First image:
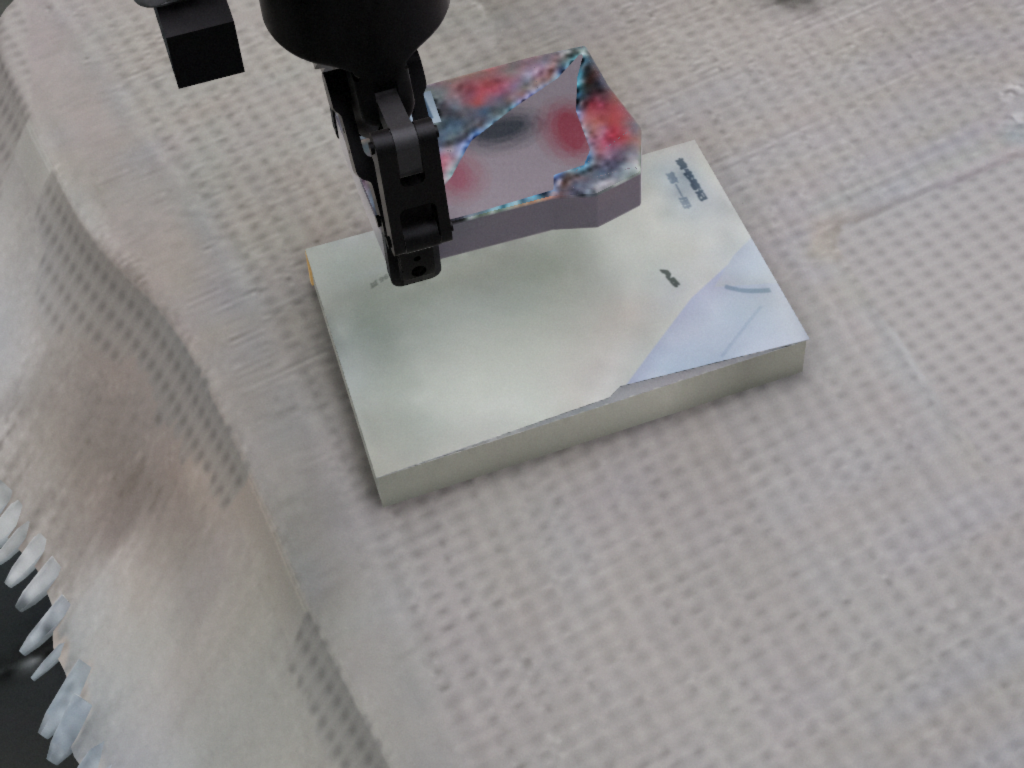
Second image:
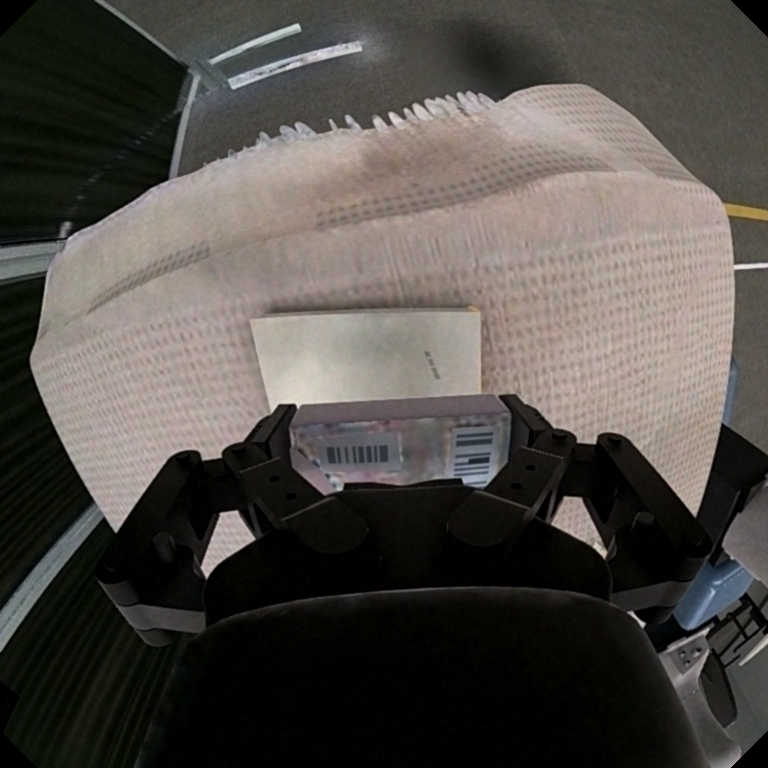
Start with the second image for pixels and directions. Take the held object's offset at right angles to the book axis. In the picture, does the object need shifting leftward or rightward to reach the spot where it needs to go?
It needs shifting leftward.

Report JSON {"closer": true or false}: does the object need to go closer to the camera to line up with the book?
{"closer": false}

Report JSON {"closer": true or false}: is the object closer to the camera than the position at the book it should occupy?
{"closer": true}

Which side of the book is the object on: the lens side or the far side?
the lens side
